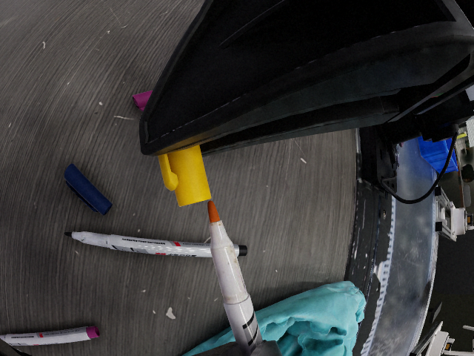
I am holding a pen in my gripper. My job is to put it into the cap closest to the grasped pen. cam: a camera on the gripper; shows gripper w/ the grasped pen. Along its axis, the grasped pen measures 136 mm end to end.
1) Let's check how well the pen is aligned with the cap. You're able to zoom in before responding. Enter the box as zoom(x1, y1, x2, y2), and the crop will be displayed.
zoom(140, 150, 270, 280)
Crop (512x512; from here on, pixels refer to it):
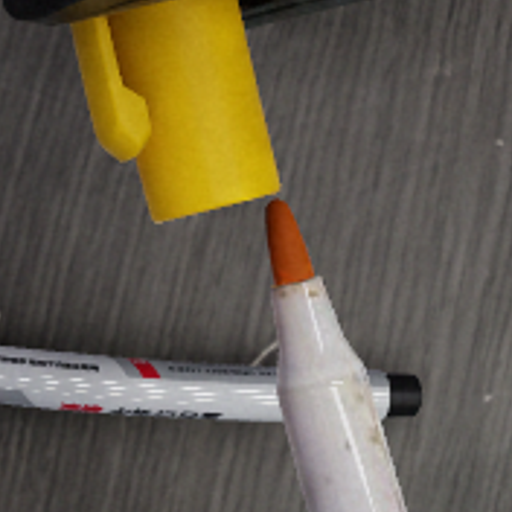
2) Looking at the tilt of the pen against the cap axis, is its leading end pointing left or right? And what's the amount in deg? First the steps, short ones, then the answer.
Leading end at (274, 199)
20 mm back along its center line: (331, 419)
If it were straight, that would be at (335, 415)
The difference has a component of 5.1 px left
At about 11.34 px/mm, that's 5.1 / 11.34 = 0.4 mm
Its tail end leans asin(0.4 / 20) = 1° that way, so its leading end points right
Answer: 1° right
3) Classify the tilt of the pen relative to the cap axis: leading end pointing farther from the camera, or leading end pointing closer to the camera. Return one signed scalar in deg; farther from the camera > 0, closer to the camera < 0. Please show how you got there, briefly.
Leading end at (274, 199)
20 mm back along its center line: (331, 419)
If it were straight, that would be at (335, 415)
The difference has a component of 3.7 px closer to the camera
At about 3.24 px/mm, that's 3.7 / 3.24 = 1.1 mm
Its tail end leans asin(1.1 / 20) = 3° that way, so its leading end points farther from the camera
Answer: 3
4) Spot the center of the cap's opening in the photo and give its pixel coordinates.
(217, 207)
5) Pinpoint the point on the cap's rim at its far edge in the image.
(219, 206)
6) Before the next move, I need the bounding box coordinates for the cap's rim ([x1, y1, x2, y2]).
[162, 193, 271, 221]
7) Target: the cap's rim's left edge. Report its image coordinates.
(162, 221)
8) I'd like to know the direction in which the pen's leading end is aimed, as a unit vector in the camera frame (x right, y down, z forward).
[-0.24, -0.96, 0.12]
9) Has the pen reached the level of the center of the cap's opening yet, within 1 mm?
Yes
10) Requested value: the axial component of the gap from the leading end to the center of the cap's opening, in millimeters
0.6
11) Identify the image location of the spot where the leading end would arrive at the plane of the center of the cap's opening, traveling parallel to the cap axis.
(272, 192)
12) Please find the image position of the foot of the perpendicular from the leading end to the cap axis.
(219, 214)
